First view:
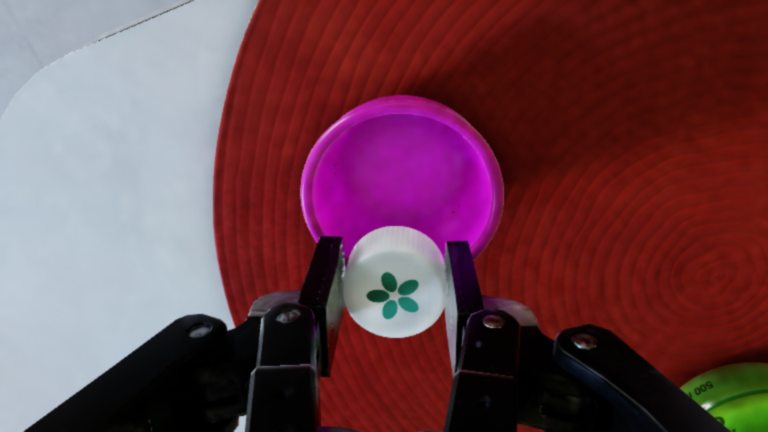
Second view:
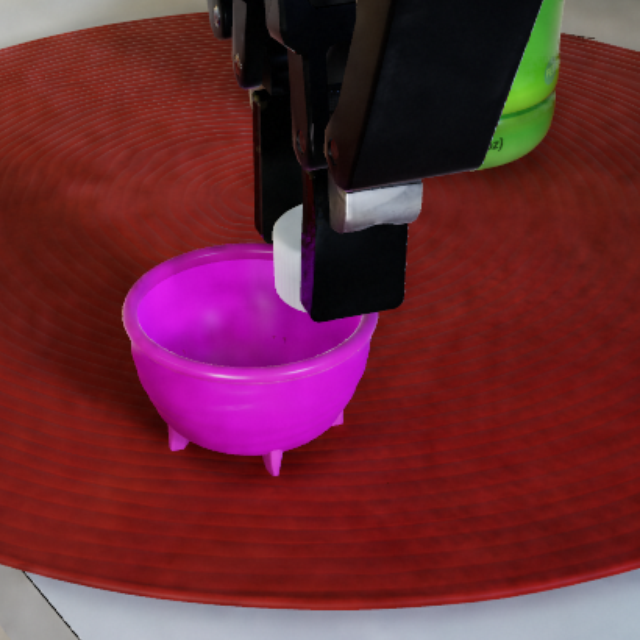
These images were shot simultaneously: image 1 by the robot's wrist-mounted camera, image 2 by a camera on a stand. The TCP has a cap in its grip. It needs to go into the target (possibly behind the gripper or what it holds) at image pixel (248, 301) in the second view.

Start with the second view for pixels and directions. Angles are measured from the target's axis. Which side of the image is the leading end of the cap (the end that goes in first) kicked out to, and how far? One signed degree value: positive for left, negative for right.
-3°
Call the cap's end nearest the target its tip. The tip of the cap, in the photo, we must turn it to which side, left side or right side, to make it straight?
left
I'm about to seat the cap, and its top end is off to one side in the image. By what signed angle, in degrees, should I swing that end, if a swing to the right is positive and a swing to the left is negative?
3°
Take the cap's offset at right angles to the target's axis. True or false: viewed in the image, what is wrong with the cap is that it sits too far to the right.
True
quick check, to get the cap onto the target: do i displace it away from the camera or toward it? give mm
toward the camera, 5.7 mm
